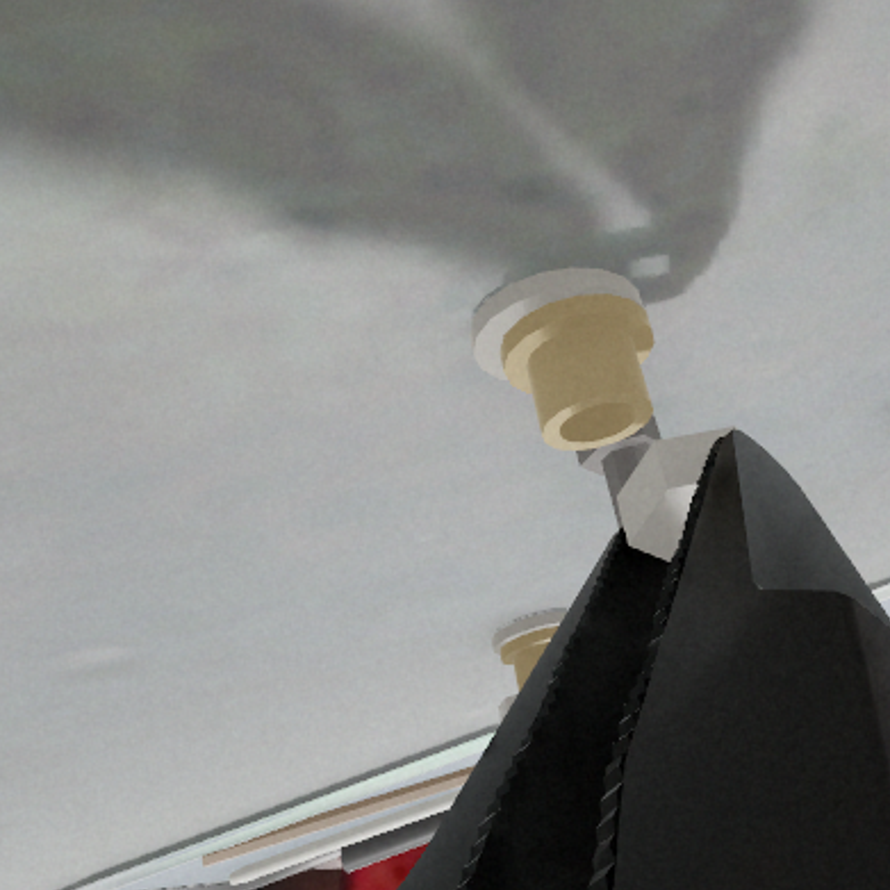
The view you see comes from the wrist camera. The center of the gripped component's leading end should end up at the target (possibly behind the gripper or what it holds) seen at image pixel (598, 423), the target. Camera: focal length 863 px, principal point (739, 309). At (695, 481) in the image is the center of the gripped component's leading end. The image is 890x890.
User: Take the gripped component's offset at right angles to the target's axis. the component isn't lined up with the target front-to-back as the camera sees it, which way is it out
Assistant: forward, toward the camera

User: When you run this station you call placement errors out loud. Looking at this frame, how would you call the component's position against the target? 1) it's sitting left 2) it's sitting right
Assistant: 2

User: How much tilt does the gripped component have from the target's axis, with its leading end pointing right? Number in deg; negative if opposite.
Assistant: 1.0

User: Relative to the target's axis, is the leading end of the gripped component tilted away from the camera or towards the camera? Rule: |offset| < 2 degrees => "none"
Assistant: away
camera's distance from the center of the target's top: 7.7 cm

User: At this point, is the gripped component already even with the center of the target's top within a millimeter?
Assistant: no
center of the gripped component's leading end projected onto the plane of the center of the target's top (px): (666, 393)
